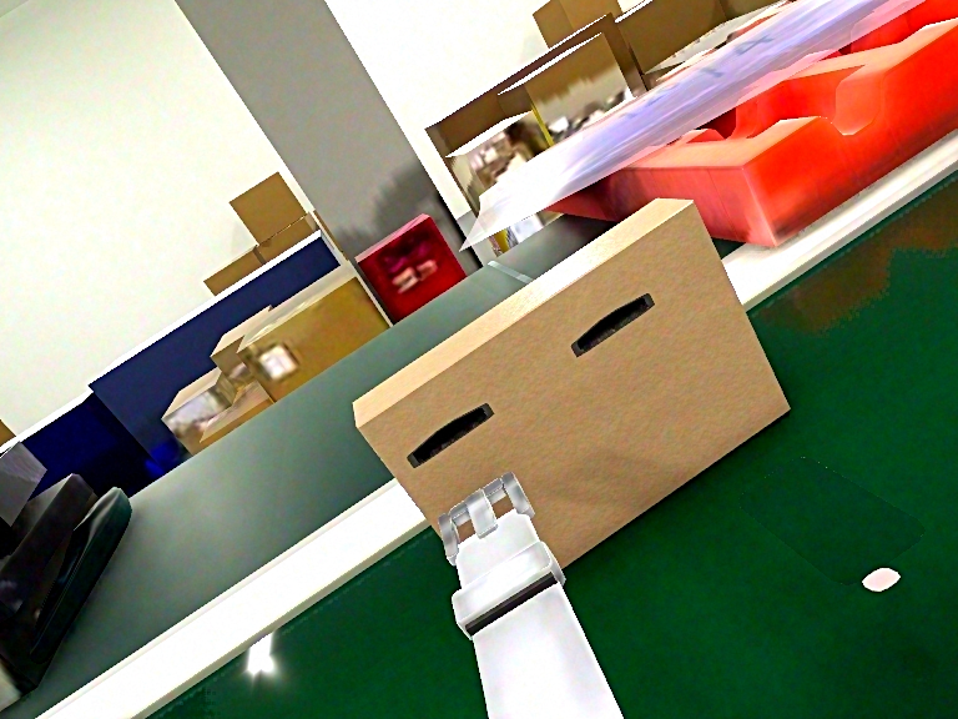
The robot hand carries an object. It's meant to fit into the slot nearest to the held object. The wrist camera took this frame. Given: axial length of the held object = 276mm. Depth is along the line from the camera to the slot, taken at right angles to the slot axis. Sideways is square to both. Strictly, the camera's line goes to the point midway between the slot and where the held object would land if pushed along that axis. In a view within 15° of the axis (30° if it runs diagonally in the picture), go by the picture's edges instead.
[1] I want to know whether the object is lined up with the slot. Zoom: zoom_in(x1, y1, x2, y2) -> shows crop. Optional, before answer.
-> zoom_in(360, 319, 760, 719)
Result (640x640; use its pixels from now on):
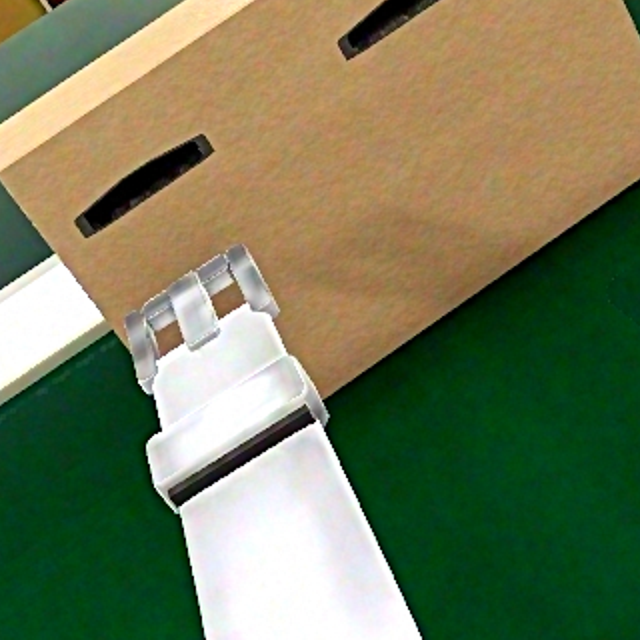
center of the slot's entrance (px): (142, 183)
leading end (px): (185, 280)
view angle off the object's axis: 30°
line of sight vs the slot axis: 24°
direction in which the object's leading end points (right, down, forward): [-0.14, -0.30, 0.94]
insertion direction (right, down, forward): [-0.23, -0.25, 0.94]
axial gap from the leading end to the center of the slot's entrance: 27.6 mm
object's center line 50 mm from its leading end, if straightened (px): (295, 499)
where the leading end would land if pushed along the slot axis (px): (149, 208)
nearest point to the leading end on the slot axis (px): (178, 251)

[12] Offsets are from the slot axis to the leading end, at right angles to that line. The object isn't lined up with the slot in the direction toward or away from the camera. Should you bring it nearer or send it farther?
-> Nearer

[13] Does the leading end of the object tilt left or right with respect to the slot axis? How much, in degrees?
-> right, 6°

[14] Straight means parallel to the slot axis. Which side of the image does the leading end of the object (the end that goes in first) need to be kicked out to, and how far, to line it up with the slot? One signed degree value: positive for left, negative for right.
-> 6°
